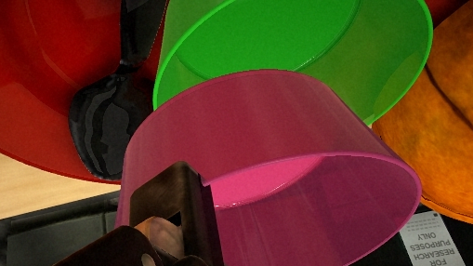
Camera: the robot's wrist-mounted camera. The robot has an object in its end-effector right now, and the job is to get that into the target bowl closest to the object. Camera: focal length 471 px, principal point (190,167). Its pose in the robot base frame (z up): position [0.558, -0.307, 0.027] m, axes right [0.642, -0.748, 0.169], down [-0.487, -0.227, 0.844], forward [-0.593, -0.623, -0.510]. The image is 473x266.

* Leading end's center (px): (233,147)
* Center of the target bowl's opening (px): (289,89)
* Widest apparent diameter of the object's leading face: 220 px
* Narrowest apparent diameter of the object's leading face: 127 px
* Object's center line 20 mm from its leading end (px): (245,185)
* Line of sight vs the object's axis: 56 degrees
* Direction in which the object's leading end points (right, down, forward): [-0.20, -0.81, 0.55]
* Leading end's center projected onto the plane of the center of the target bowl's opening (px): (225,118)
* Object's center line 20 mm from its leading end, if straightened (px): (243,187)

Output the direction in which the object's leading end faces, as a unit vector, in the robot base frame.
[-0.07, -0.01, -1.00]

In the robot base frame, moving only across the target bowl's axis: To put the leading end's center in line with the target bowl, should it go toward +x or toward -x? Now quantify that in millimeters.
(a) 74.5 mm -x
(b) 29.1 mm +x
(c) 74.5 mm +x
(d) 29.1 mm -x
b

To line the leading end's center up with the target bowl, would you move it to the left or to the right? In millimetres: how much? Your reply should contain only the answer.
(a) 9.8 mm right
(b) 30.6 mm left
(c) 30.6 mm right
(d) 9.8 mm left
c

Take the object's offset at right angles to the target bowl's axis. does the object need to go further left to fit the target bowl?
no

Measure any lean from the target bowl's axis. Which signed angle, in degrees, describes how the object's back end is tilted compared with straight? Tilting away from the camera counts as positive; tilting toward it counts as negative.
-2°

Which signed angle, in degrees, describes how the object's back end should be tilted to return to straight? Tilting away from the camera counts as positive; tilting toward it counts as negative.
+2°

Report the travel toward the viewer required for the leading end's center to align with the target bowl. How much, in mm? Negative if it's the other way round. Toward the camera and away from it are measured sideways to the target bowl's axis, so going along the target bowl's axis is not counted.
6.0

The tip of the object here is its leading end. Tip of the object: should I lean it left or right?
Right.

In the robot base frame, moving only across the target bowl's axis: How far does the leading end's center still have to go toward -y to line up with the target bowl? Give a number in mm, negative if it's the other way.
11.2

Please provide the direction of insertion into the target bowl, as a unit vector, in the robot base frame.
[0.00, 0.00, -1.00]
